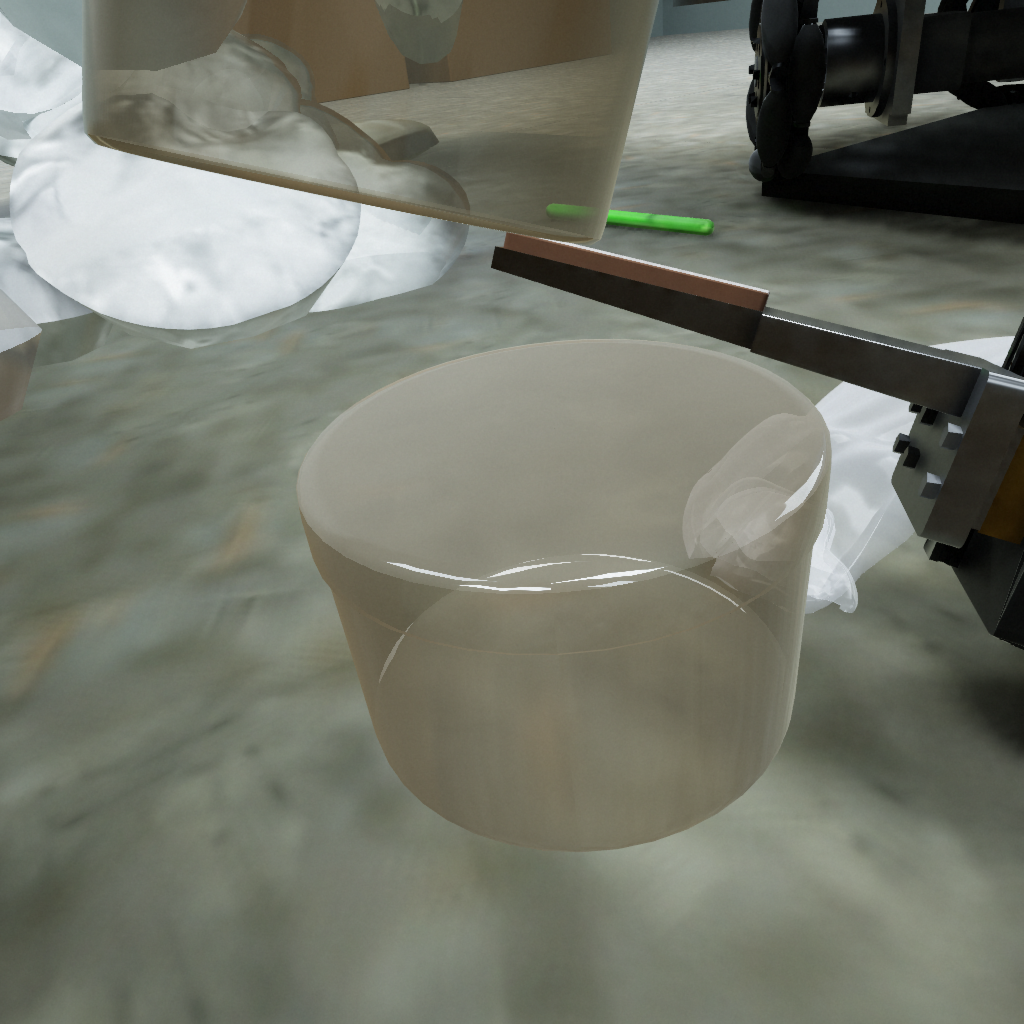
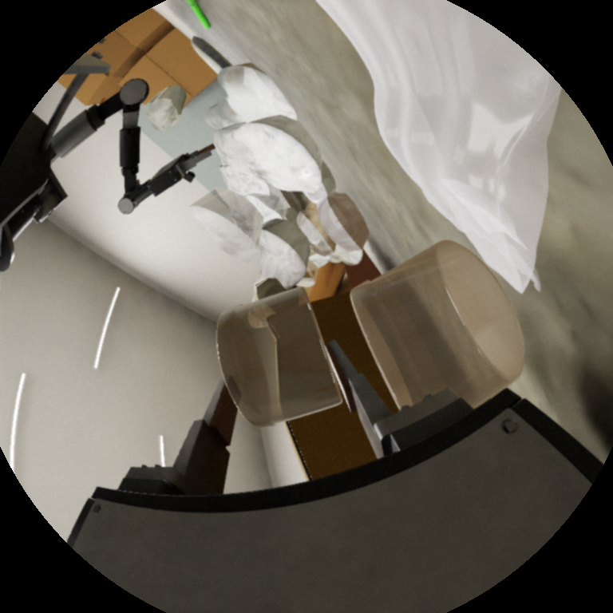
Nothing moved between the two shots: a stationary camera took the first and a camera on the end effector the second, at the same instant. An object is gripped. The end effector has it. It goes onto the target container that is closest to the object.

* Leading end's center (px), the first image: [360, 197]
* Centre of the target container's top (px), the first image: [554, 428]
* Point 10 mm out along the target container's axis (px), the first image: [549, 377]
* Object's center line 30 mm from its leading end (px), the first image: [382, 14]
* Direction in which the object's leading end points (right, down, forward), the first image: [-0.19, 0.92, 0.34]
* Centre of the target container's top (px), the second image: [389, 362]
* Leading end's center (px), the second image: [323, 344]
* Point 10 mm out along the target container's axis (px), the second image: [373, 370]
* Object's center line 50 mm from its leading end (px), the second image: [260, 364]
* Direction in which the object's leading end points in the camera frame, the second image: [0.95, -0.32, -0.01]
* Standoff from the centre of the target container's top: 39.1 mm
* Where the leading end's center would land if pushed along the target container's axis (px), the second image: [371, 318]
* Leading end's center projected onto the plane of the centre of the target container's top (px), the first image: [399, 393]
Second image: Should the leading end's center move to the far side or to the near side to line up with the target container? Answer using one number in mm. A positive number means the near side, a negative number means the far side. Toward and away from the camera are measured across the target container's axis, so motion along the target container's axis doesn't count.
26.0
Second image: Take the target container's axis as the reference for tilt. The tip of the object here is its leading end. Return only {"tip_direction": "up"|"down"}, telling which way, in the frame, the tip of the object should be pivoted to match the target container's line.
{"tip_direction": "up"}
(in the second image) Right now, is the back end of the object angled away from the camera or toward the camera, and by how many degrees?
Toward the camera, 20 degrees
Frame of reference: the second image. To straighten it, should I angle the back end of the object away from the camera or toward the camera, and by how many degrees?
Away from the camera, 20 degrees
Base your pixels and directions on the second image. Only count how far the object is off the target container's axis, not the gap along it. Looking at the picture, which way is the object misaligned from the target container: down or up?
Up
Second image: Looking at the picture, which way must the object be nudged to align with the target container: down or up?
Down
